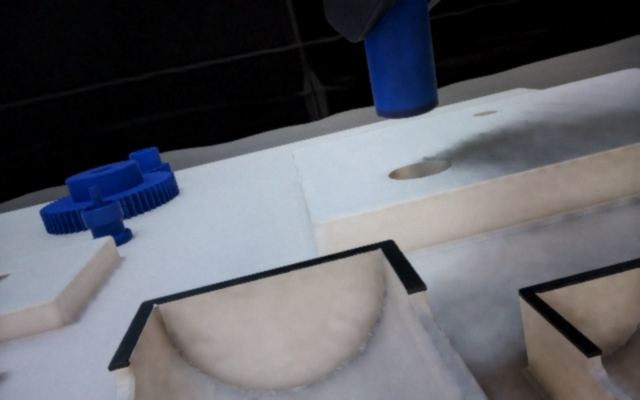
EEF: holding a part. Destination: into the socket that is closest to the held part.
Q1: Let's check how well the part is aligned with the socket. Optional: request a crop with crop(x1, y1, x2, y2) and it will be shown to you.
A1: crop(270, 20, 560, 310)
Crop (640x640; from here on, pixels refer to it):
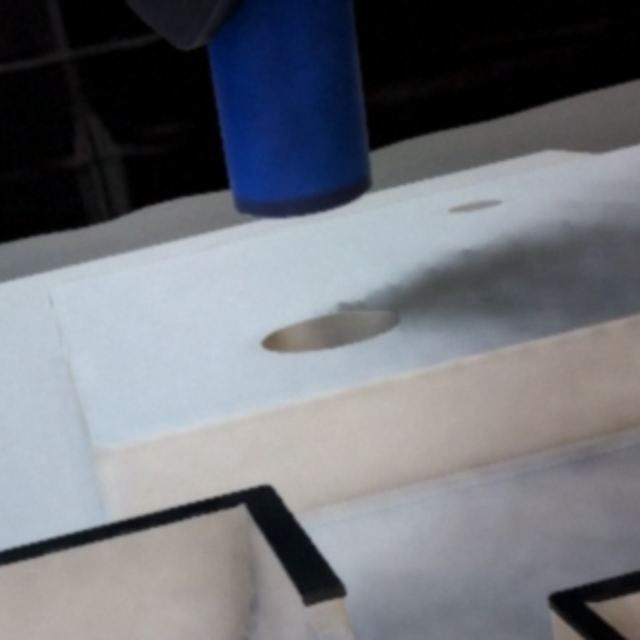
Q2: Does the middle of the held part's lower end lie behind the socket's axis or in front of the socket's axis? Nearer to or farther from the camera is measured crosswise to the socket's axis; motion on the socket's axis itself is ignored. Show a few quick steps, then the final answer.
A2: Lower end at (302, 197), socket at (329, 330)
Gap along the axis ≈ 17.0 mm
Pushed straight in, it lands at (328, 335)
Its miss has a component of 5.3 px toward the viewer
Scale that way ≈ 2.03 px/mm
Offset = 5.3 / 2.03 = 2.6 mm
So: in front
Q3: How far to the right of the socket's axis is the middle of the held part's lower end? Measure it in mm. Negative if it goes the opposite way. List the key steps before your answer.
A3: Lower end at (302, 197), socket at (329, 330)
Gap along the axis ≈ 17.0 mm
Pushed straight in, it lands at (328, 335)
Its miss has a component of 2.5 px to the left
Scale that way ≈ 8.35 px/mm
Offset = 2.5 / 8.35 = 0.3 mm
So: -0.3
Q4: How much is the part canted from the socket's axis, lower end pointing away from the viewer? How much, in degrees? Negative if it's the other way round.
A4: 8
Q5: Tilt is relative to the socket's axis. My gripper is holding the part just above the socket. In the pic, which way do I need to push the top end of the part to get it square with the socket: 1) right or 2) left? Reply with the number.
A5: 2
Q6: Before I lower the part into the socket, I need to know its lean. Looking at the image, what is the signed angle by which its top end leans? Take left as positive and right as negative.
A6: -2°
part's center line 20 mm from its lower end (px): (277, 23)
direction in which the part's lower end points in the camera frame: [0.20, 0.90, 0.39]
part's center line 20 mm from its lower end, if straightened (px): (271, 23)
